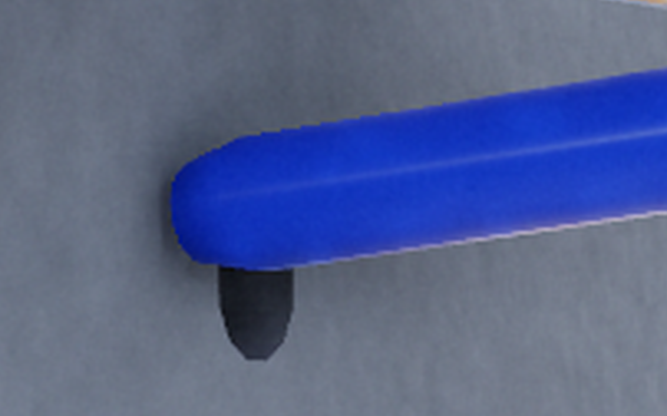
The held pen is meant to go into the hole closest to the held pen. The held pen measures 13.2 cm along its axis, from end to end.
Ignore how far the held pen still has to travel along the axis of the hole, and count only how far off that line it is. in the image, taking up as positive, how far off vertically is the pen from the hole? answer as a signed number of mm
+4.5 mm

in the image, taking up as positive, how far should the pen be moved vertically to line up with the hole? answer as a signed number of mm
-4.5 mm

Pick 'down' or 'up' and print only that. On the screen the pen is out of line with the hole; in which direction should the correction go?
down

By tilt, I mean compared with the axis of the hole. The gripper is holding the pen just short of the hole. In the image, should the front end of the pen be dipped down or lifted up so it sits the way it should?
up

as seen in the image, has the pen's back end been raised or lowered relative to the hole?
it's been raised.

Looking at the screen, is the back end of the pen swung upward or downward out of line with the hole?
upward

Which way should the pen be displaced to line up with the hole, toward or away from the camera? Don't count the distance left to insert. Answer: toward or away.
away

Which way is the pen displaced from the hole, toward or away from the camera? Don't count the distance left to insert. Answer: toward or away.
toward

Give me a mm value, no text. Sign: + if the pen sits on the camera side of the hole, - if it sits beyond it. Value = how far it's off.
8.0
